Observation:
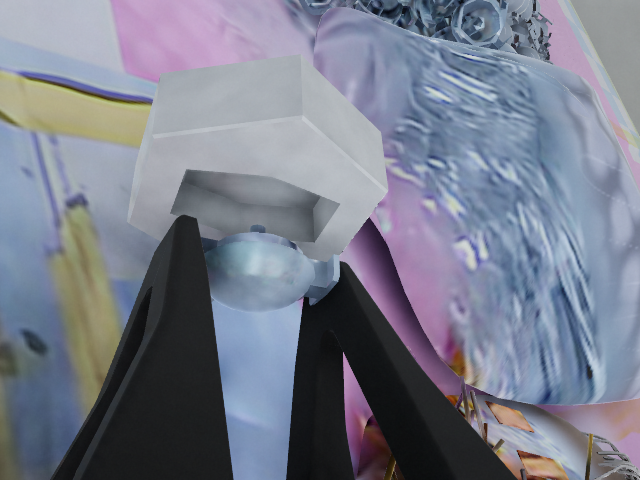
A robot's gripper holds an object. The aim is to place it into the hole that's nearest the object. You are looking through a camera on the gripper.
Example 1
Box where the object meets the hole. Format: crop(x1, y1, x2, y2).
crop(80, 40, 400, 360)
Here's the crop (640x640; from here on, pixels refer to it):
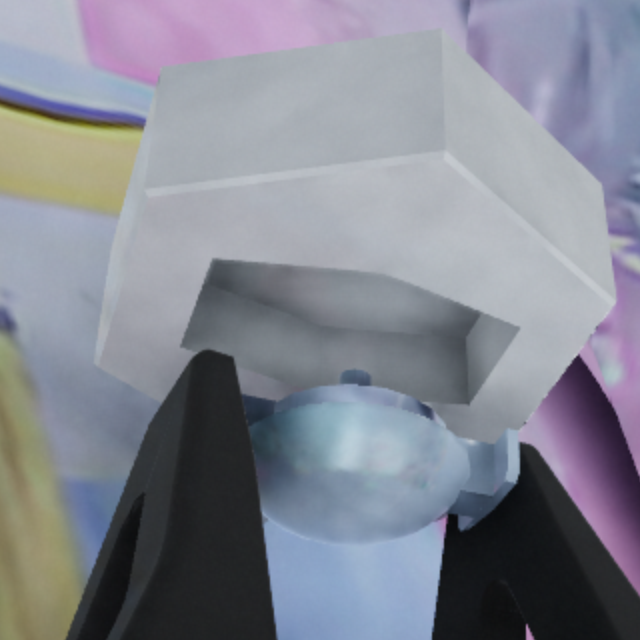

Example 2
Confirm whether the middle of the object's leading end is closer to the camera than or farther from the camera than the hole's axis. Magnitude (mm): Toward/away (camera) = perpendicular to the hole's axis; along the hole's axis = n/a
farther, 1.6 mm

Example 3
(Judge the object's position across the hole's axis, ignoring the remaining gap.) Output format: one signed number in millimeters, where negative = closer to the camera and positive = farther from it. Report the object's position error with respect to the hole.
1.6

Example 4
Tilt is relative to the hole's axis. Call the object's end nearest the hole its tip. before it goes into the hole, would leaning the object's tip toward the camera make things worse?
yes

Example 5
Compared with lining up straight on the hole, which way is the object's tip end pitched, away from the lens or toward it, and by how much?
Toward the lens, 2.6°

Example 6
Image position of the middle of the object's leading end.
(355, 378)

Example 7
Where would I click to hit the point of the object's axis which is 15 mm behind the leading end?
(350, 499)

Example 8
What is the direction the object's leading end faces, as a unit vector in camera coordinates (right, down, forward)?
[-0.01, -0.84, 0.54]

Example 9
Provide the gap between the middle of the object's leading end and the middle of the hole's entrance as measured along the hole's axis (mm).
4.4 mm

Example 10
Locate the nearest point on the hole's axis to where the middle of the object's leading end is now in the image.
(349, 369)

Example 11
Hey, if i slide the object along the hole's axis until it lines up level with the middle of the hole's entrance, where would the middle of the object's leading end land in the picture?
(355, 346)
